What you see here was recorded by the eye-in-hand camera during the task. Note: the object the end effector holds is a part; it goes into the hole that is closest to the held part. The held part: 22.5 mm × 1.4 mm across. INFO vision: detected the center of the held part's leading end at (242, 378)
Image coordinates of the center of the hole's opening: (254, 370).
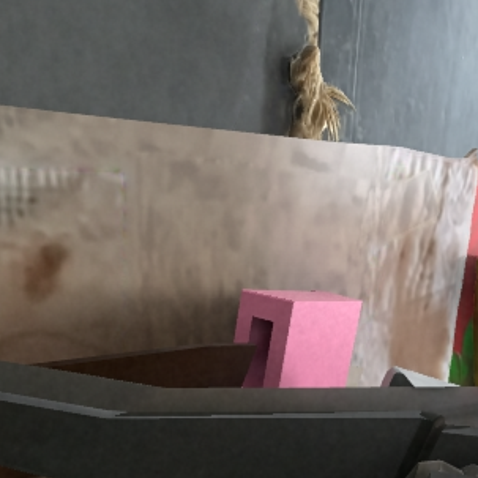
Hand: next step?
Twist the part 13 degrees counterclockwise, as seen from its rear end. Then guide it straight in.
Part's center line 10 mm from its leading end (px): (217, 383)
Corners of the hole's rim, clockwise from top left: (252, 316), (273, 321), (256, 424), (236, 415)
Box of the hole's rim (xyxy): [236, 316, 273, 424]
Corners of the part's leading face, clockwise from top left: (253, 342), (257, 345), (232, 412), (228, 409)
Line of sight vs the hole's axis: 36 degrees
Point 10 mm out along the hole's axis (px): (231, 375)
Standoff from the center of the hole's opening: 7.3 mm
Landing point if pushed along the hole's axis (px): (259, 374)
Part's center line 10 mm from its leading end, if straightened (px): (217, 383)
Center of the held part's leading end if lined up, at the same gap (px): (237, 373)
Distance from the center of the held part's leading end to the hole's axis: 1.7 mm
